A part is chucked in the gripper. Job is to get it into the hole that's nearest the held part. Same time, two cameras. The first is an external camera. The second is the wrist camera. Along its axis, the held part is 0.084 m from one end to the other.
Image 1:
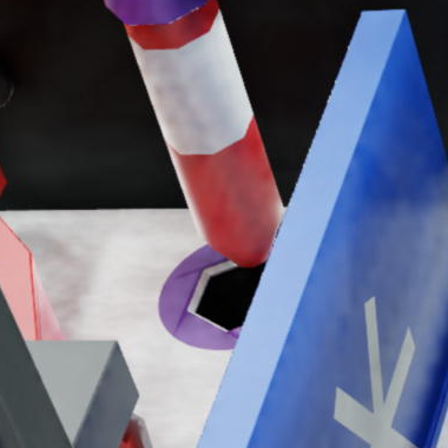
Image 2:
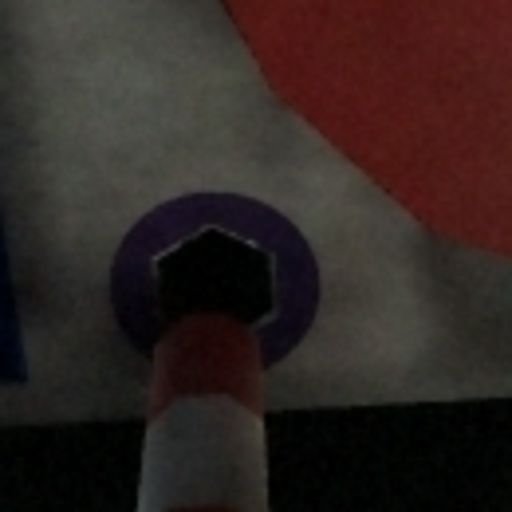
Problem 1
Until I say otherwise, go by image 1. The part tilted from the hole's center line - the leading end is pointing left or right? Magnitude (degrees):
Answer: Left, 1°
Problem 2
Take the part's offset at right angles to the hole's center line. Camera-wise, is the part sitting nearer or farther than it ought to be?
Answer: farther
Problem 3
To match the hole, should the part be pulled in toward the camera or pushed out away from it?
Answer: Pulled in
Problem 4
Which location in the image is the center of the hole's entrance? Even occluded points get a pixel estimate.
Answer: x=242, y=288
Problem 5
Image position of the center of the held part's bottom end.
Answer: x=252, y=256
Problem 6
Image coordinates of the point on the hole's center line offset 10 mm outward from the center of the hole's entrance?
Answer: x=228, y=249
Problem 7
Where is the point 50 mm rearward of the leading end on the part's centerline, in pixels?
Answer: x=182, y=48
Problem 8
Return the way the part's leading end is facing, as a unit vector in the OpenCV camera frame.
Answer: [0.26, 0.75, 0.61]
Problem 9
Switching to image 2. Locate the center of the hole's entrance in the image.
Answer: x=215, y=290
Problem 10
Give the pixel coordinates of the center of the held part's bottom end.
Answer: x=210, y=331
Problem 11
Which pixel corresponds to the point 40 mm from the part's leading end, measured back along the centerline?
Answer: x=205, y=479
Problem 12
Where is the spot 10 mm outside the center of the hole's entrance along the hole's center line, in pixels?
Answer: x=215, y=320
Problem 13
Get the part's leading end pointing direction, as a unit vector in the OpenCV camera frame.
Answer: [-0.07, -0.50, 0.86]
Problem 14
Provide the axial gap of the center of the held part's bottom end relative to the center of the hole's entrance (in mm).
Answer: 2.9 mm
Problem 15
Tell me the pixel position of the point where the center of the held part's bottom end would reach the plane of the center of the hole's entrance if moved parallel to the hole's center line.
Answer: x=210, y=323
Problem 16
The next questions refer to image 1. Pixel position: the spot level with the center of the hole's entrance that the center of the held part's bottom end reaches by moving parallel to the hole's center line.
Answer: x=256, y=267
